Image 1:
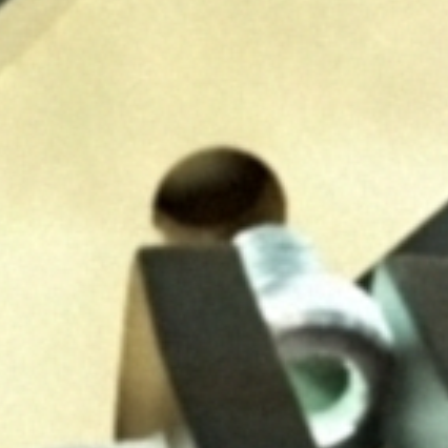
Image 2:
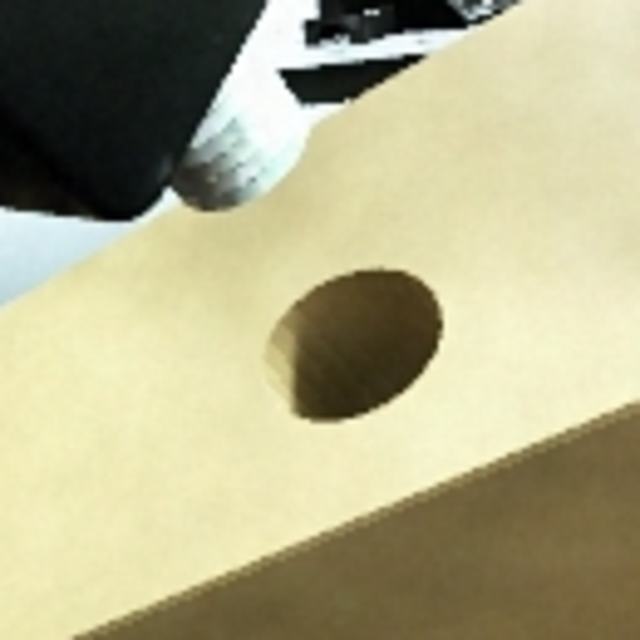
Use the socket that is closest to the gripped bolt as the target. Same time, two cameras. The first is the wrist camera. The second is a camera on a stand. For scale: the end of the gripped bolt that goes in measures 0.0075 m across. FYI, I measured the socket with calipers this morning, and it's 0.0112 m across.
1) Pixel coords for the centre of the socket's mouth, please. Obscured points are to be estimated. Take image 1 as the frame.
(219, 212)
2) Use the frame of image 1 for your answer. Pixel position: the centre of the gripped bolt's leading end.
(269, 273)
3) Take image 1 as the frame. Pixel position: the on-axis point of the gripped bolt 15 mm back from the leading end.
(297, 348)
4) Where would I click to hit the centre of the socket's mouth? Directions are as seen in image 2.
(347, 343)
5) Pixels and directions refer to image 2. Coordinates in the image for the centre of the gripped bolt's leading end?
(238, 152)
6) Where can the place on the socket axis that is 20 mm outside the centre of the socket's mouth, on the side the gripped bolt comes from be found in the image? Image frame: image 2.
(181, 138)
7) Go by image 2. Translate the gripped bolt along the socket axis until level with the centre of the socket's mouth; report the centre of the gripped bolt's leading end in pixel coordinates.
(384, 339)
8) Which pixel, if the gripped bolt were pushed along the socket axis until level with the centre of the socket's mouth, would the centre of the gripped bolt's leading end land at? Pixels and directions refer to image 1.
(245, 204)
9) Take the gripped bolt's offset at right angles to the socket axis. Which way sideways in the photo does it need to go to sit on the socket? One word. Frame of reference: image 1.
left
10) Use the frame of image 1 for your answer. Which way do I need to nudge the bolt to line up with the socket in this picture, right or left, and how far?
Left, 2.2 mm
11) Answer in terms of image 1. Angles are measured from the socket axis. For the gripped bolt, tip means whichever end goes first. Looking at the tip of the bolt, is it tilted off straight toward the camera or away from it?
Toward
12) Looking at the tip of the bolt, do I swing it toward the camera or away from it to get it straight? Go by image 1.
Away
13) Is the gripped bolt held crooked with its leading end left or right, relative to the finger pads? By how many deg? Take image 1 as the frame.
2 degrees right
